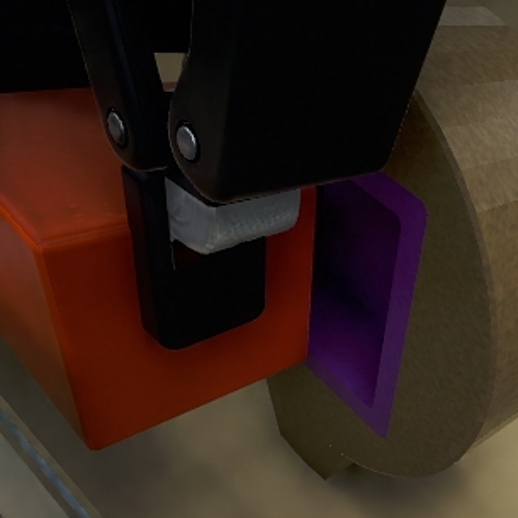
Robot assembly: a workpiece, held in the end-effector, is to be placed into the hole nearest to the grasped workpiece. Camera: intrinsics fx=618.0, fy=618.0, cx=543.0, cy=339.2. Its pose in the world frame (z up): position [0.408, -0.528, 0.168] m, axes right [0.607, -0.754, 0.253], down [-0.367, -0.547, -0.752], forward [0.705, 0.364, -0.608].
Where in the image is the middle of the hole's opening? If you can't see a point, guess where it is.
x=309, y=262
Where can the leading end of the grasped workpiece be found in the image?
x=251, y=226
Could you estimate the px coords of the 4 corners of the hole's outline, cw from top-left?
x=239, y=96, x=402, y=218, x=373, y=411, x=245, y=292
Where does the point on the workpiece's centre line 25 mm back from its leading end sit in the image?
x=145, y=254
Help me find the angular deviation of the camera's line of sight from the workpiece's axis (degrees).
65
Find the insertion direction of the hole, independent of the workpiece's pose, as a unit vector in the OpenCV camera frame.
[0.61, -0.37, 0.71]
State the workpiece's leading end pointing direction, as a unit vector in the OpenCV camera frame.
[0.61, -0.37, 0.70]
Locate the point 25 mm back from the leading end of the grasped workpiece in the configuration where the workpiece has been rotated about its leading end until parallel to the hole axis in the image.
x=145, y=253
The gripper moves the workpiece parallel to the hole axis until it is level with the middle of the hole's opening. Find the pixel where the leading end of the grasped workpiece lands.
x=255, y=225
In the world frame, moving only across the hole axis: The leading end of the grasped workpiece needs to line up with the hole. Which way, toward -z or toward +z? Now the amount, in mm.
2.0 mm +z
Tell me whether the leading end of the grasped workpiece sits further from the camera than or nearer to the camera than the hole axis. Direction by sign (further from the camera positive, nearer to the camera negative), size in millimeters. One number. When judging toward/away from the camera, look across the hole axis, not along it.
18.5
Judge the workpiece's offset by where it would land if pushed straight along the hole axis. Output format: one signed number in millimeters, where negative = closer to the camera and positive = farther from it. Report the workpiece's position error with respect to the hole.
18.5
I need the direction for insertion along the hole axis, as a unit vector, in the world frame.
[1.00, 0.00, 0.00]
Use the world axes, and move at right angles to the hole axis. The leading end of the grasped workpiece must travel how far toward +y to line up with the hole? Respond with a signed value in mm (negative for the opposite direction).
-21.9
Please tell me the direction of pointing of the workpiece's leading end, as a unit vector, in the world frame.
[1.00, 0.00, 0.01]
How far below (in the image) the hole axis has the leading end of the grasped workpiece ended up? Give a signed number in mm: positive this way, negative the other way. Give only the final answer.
-11.9
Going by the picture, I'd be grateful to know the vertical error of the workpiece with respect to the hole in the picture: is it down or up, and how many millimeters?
Up, 11.9 mm
